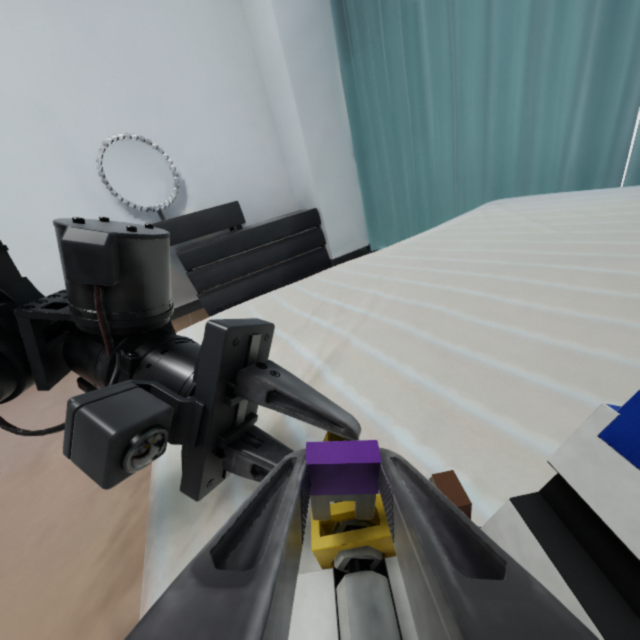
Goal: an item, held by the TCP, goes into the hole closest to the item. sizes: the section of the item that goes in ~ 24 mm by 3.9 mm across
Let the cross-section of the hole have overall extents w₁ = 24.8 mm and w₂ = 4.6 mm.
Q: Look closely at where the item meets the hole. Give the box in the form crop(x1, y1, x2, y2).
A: crop(280, 420, 430, 570)
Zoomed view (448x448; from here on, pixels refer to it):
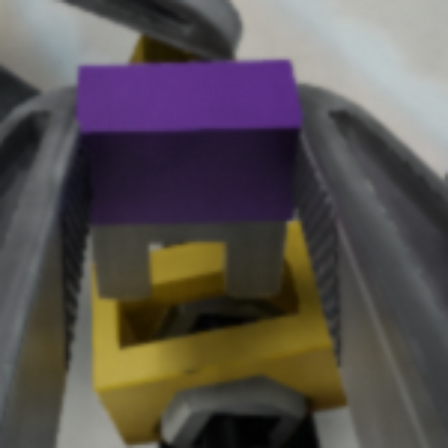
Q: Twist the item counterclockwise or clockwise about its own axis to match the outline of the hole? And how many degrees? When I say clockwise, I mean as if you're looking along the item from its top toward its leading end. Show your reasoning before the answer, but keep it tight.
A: Across its leading end, its midline runs from [104, 293] to [270, 289]
Matched to the hole, that would run from [104, 298] to [269, 283]
So it's rolled about 3° clockwise
So: counterclockwise, 3°
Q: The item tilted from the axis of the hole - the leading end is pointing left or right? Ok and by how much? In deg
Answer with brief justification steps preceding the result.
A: Leading end at [187, 291]
30 mm back along its center line: [187, 161]
If it were straight, that would be at [135, 160]
The difference has a component of 47.4 px right
At about 8.74 px/mm, that's 47.4 / 8.74 = 5.4 mm
Its top leans asin(5.4 / 30) = 10° that way, so its leading end points left
So: left, 10°
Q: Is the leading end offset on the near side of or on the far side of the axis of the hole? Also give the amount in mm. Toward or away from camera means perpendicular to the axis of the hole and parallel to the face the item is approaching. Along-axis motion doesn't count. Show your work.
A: Leading end at [187, 291], hole at [205, 302]
Gap along the axis ≈ 3.2 mm
Pushed straight in, it lands at [192, 302]
Its miss has a component of 6.2 px to the far side
Scale that way ≈ 8.38 px/mm
Offset = 6.2 / 8.38 = 0.7 mm
So: far side, 0.7 mm
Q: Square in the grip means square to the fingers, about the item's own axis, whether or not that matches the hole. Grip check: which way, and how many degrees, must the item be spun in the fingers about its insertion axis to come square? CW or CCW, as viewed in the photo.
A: CW 2°
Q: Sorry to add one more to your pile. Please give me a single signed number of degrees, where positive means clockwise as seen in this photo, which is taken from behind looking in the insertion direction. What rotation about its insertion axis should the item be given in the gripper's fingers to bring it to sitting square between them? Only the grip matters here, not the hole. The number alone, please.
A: 2
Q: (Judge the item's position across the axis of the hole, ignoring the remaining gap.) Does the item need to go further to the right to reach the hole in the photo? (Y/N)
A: Y
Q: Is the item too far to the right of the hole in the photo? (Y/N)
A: N
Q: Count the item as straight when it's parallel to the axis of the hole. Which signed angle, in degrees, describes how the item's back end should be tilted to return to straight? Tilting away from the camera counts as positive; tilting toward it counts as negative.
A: +5°
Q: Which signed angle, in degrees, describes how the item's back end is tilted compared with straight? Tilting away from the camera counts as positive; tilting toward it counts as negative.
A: -5°
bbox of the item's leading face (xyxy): [104, 277, 272, 304]
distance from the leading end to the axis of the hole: 1.8 mm
